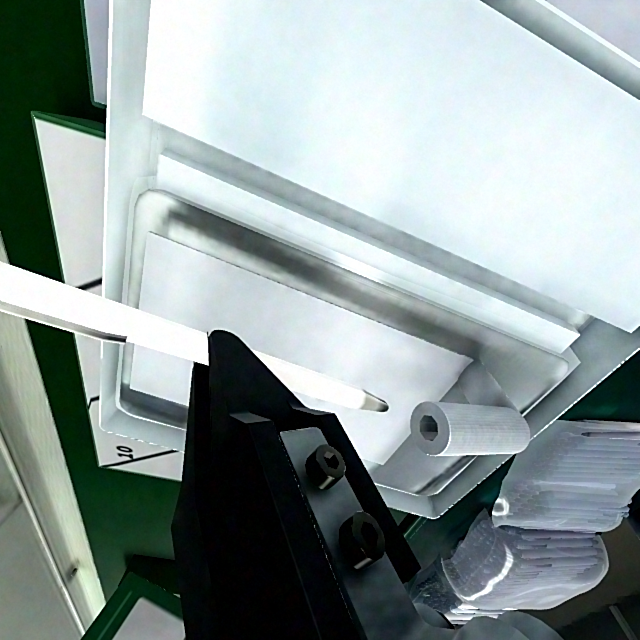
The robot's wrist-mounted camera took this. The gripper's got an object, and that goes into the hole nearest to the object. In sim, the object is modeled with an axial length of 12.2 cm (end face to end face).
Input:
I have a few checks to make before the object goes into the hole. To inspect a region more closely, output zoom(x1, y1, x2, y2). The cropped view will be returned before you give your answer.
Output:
zoom(320, 320, 470, 470)
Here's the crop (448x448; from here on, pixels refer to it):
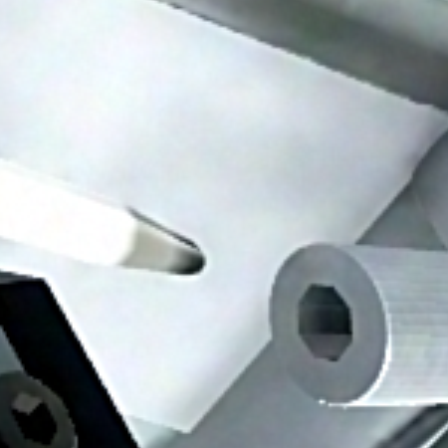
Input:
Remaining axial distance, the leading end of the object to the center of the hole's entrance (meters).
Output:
0.020 m
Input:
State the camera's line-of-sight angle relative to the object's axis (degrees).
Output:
46
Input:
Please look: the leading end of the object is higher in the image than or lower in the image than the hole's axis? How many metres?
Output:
0.006 m higher
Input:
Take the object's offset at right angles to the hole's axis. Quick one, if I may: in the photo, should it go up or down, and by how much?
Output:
Down, 6 mm
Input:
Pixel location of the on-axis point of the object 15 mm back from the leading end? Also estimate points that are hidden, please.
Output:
(104, 231)
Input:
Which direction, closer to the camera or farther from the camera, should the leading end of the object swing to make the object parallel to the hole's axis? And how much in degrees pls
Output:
6° closer
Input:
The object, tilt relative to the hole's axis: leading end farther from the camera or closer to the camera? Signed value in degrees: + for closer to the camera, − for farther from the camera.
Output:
-6
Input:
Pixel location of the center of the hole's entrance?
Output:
(323, 321)
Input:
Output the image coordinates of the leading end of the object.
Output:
(197, 262)
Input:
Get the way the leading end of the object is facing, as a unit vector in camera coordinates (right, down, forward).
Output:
[0.81, 0.37, 0.45]
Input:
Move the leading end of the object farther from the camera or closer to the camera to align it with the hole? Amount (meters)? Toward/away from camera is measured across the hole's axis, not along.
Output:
0.000 m
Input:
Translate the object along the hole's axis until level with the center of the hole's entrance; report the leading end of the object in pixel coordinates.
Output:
(317, 269)
